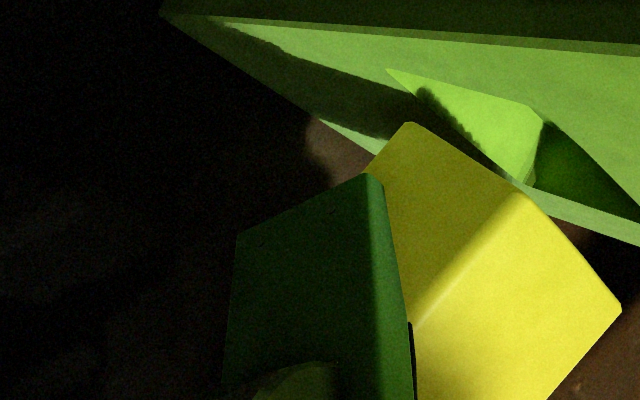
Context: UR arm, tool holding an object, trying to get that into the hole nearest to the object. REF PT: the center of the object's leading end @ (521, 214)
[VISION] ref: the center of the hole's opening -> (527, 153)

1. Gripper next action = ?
Tilt the object's rear end 11.8° to the right, pivoting on its leading end. Shift the object 2.9 mm to the left and 6.3 mm toward the viewer. Then guide it straight in.
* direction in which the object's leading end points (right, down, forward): [0.63, -0.78, -0.04]
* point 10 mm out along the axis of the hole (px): (492, 221)
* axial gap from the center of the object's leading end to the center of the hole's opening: 6.6 mm
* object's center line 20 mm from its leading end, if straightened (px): (455, 342)
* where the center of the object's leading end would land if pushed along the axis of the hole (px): (543, 171)
